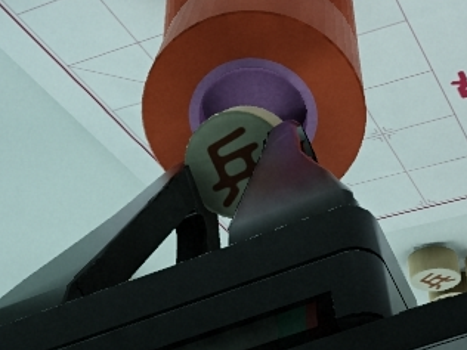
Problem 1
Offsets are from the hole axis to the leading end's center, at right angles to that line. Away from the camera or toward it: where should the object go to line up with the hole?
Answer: Toward it

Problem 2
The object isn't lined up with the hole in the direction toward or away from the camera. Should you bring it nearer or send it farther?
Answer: Nearer

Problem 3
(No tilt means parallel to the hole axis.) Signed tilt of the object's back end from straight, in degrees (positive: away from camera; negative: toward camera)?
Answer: -19°

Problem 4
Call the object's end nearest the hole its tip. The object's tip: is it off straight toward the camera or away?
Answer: Away, by 19°.

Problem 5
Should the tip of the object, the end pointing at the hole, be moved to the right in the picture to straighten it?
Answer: No
